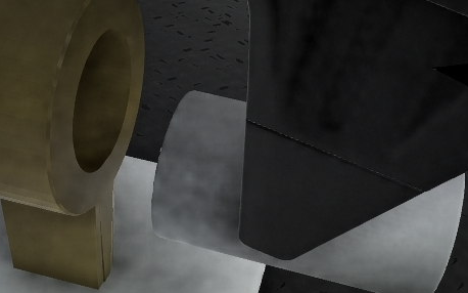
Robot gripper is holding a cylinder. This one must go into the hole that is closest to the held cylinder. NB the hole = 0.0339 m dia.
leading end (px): (174, 163)
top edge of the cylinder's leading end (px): (191, 89)
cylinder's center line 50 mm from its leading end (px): (399, 217)
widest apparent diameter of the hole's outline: 147 px
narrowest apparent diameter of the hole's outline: 52 px
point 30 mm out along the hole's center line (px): (228, 129)
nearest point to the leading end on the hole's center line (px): (189, 120)
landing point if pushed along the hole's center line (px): (85, 142)
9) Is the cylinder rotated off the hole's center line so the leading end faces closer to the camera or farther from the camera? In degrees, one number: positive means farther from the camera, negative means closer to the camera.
1
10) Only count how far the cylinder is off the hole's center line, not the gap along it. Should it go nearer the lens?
No
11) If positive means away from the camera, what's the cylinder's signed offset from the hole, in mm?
-6.2 mm
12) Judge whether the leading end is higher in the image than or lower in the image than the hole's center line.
lower
